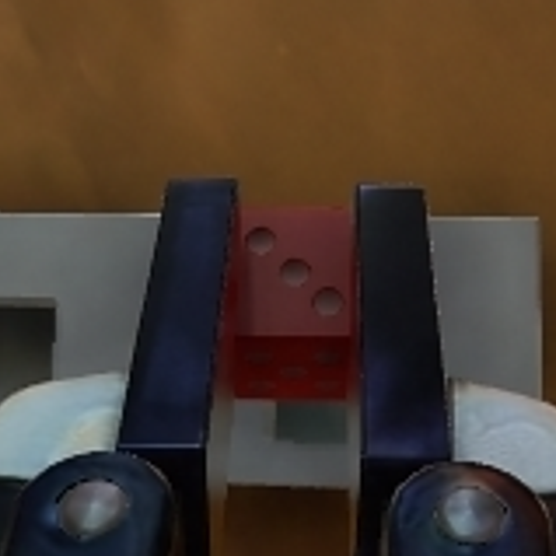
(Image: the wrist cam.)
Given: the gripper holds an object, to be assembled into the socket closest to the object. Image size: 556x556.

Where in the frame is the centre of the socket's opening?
(333, 372)
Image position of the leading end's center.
(295, 336)
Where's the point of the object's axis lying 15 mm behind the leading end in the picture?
(294, 272)
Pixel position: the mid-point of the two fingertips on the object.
(296, 260)
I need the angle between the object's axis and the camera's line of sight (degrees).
25°
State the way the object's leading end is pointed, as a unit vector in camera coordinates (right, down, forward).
[-0.01, 0.57, 0.82]
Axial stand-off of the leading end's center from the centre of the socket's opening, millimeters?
Unclear from nearly end-on: about 16 to 34 mm. A side view would settle it.
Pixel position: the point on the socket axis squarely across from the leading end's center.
(312, 355)
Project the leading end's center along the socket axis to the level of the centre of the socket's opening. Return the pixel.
(318, 355)
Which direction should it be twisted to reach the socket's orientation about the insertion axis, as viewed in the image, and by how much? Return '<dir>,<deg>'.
clockwise,3
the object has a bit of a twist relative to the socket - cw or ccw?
ccw
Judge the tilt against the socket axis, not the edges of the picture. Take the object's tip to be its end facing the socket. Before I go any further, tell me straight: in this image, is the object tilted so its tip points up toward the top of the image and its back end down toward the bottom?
No
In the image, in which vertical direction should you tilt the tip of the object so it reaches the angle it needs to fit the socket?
Up
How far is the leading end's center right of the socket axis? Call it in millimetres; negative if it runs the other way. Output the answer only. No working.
-2
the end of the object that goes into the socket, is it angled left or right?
left
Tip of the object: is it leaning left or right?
Left.
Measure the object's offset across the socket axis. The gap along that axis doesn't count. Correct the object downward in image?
Yes
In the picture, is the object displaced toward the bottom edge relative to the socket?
No
